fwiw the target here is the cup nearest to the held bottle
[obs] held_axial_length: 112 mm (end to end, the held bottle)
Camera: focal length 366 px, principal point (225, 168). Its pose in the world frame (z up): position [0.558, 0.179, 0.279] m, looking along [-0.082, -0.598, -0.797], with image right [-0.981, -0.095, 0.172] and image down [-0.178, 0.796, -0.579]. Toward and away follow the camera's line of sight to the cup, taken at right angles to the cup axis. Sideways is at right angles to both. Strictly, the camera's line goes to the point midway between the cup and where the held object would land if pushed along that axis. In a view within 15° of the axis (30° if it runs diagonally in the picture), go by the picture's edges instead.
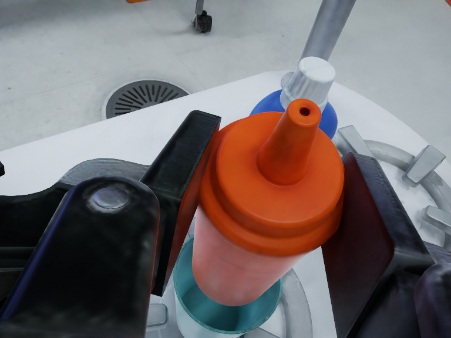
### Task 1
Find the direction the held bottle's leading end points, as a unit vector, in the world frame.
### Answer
[-0.06, -0.16, -0.99]
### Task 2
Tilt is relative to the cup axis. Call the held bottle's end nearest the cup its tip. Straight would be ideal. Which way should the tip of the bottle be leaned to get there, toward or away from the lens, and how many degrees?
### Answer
Toward the lens, 10°
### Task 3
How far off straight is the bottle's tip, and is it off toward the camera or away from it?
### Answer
10°, away from the camera
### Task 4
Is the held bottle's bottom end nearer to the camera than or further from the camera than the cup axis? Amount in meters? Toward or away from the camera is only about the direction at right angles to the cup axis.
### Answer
further, 0.0028 m
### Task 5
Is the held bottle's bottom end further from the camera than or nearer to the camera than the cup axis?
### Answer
further
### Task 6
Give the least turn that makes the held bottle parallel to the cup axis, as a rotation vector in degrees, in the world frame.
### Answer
[9, -4, 0]
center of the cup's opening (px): (229, 274)
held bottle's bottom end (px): (232, 263)
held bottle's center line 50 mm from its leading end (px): (250, 227)
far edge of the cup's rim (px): (250, 233)
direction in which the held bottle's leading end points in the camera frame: [-0.09, 0.45, 0.89]
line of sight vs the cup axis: 22 deg
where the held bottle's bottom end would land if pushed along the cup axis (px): (230, 268)
